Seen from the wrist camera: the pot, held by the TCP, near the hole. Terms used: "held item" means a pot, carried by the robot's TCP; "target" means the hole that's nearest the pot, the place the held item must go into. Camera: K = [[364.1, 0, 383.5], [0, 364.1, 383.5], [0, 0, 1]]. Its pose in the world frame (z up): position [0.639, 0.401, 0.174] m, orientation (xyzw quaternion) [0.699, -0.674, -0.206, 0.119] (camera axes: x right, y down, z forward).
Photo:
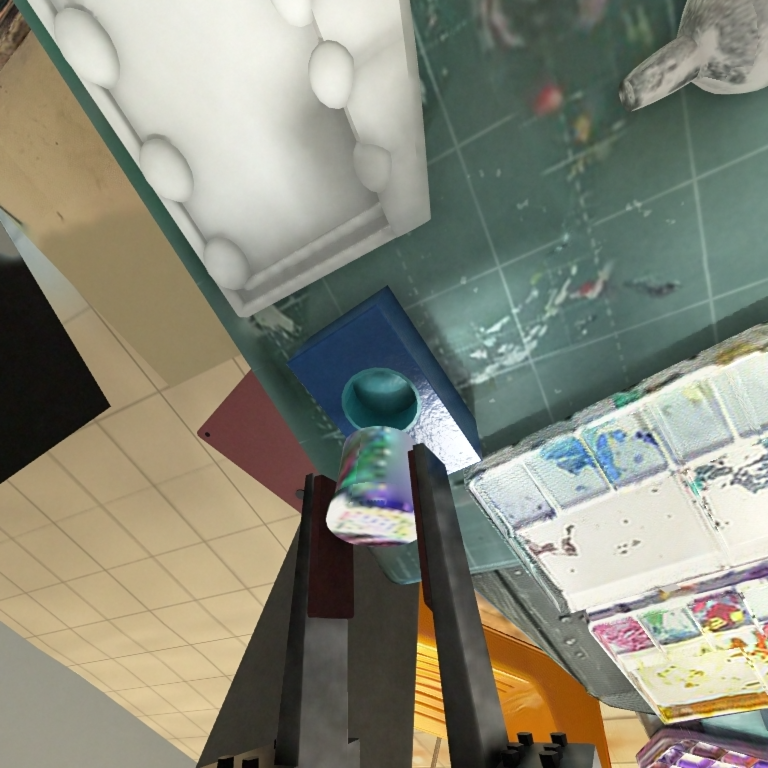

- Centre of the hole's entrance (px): [380, 404]
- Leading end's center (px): [380, 449]
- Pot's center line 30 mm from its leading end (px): [376, 525]
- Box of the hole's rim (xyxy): [345, 371, 417, 434]
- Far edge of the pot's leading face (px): [373, 468]
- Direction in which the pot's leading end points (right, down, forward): [0.03, -0.70, 0.72]
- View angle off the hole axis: 31°
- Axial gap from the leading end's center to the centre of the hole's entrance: 2.2 cm
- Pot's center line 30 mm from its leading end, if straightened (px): [366, 507]
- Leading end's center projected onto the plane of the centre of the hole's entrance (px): [387, 418]

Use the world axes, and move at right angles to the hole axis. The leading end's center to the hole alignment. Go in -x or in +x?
+x

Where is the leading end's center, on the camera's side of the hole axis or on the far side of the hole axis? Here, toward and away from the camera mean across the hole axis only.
Far side

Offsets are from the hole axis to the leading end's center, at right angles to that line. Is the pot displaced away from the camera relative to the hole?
Yes

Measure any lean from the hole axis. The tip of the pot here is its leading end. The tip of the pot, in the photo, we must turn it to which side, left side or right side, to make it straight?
right

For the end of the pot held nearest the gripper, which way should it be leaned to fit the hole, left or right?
left

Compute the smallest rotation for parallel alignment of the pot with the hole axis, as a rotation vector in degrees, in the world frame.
[-6, 17, 0]

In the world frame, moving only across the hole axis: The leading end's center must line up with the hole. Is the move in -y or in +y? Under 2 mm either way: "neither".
+y

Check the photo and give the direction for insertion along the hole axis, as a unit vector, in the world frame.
[0.00, 0.00, -1.00]

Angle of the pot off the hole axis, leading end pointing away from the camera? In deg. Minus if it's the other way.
-16

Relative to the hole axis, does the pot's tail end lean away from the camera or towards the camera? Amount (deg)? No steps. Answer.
Away, 16°
